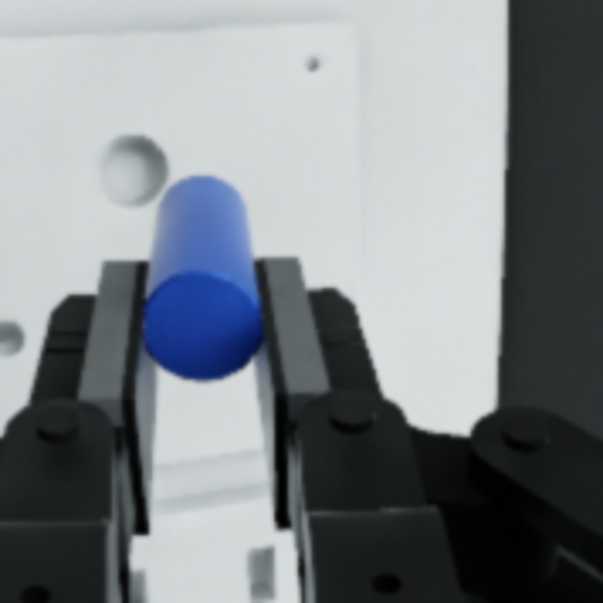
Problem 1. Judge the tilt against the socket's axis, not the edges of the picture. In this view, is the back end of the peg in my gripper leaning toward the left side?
Yes
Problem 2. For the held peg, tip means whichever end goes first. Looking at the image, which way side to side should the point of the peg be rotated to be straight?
Left
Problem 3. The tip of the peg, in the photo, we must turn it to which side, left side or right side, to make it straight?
left
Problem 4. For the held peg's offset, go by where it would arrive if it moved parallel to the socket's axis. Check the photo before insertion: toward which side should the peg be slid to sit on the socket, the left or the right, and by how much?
The left, 1 mm
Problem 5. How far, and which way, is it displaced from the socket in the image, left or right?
1 mm right
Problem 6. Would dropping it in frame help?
Yes
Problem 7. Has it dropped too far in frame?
No
